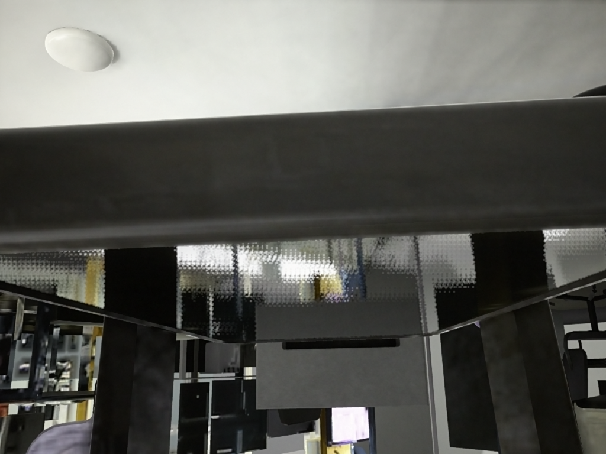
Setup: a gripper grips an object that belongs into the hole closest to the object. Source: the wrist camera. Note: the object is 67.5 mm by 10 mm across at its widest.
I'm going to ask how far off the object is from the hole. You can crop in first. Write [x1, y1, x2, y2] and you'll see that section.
[170, 80, 460, 370]
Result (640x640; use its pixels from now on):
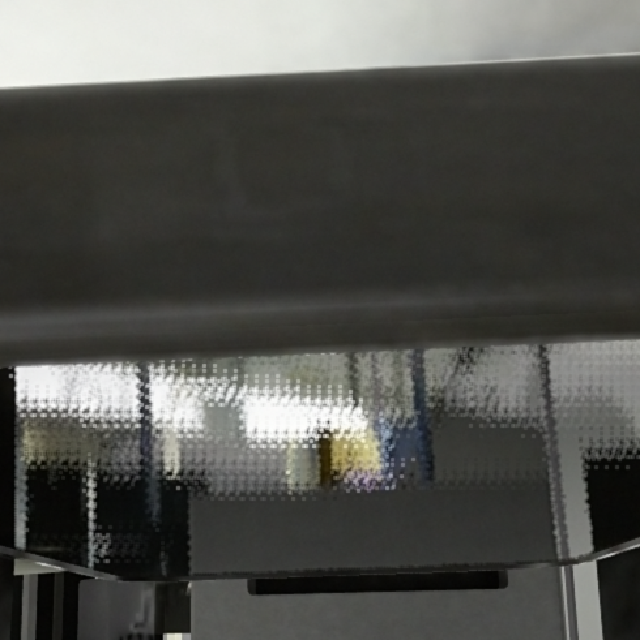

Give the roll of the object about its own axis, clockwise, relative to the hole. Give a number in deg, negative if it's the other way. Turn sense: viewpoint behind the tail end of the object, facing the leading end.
-1

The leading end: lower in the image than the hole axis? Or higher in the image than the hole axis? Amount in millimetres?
lower, 4.2 mm

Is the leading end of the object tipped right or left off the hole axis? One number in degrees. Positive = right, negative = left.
-1

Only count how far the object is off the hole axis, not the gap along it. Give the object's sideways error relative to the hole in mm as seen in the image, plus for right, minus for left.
-5.2 mm

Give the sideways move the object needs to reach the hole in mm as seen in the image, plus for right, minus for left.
+5.2 mm

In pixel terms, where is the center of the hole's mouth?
(376, 569)

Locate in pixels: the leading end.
(344, 542)

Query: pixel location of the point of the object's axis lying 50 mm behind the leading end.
(340, 503)

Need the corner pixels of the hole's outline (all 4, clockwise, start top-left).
(246, 550), (505, 542), (508, 588), (247, 595)

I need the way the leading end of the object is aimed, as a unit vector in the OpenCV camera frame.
[0.05, 0.27, 0.96]

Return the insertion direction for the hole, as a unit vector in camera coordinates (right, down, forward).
[0.07, 0.26, 0.96]

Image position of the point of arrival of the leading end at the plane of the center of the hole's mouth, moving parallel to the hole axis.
(357, 585)
